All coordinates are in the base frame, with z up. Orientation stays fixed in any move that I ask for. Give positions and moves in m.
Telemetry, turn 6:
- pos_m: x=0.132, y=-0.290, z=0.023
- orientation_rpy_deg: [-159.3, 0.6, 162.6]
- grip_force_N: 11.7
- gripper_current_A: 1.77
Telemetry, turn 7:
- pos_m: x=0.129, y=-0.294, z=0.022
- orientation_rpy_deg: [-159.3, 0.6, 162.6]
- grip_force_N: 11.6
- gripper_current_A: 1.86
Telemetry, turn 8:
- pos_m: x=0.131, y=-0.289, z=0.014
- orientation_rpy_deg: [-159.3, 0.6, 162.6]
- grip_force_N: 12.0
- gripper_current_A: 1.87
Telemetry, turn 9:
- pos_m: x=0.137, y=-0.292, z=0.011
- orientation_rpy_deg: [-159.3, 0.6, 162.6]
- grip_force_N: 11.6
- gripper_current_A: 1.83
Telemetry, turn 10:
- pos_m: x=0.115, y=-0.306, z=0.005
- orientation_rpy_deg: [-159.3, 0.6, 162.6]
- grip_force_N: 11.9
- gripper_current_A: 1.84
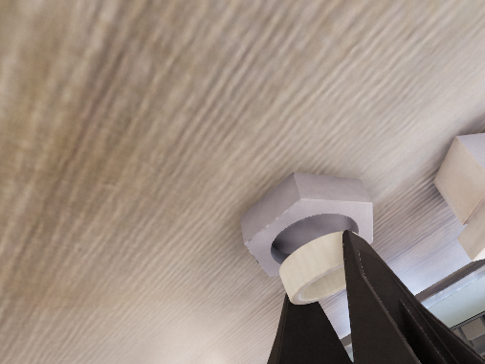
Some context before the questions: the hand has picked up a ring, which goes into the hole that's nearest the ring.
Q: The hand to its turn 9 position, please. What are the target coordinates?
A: x=0.137, y=-0.292, z=0.011

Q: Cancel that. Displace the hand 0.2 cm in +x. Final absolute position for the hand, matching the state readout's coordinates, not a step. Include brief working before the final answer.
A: Now at x=0.115, y=-0.306, z=0.005
Move by x=0.002, y=0.000, z=0.000
x: 0.115 + 0.002 = 0.117
y: -0.306 + 0.000 = -0.306
z: 0.005 + 0.000 = 0.005
=> x=0.117, y=-0.306, z=0.005

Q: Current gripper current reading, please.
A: 1.84 A
